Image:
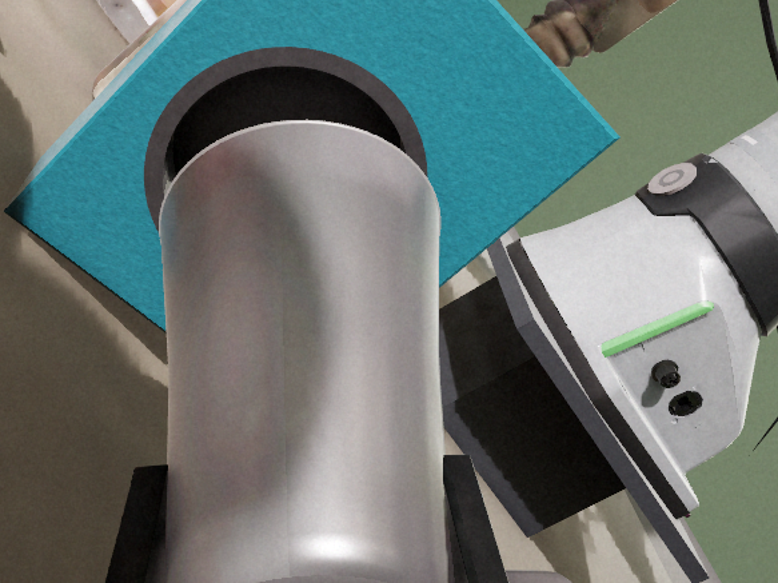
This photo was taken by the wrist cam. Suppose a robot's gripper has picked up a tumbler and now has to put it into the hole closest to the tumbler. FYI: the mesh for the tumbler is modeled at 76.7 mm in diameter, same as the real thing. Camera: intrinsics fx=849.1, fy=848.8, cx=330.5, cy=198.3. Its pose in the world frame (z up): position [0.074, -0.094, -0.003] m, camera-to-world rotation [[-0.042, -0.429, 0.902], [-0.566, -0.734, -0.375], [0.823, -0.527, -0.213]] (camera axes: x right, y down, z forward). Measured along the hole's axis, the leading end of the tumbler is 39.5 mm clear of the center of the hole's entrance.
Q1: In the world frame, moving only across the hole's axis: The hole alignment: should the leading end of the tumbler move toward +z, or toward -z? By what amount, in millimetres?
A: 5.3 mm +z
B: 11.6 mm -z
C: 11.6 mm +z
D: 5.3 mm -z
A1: D

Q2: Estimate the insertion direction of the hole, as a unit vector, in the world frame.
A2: [1.00, 0.00, 0.00]

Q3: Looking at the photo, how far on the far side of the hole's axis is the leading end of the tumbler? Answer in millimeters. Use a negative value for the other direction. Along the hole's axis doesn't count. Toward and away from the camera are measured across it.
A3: -3.4

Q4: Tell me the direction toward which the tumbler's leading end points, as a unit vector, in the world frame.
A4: [0.97, 0.22, 0.14]

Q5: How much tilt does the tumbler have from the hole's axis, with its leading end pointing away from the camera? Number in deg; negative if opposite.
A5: -15

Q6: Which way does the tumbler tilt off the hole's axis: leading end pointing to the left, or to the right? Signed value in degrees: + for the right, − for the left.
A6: -1

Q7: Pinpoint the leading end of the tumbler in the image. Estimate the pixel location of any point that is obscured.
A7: [300, 233]

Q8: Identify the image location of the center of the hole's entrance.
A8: [286, 185]

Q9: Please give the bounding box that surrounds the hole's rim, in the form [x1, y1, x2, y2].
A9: [163, 66, 409, 290]

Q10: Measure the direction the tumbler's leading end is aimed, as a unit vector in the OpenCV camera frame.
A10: [-0.05, -0.65, 0.76]

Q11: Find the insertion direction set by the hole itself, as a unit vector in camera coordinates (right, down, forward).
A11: [-0.04, -0.43, 0.90]

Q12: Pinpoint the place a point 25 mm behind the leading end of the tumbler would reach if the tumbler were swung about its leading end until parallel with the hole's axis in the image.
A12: [301, 280]

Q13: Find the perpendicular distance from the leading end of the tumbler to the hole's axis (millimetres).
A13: 5.3
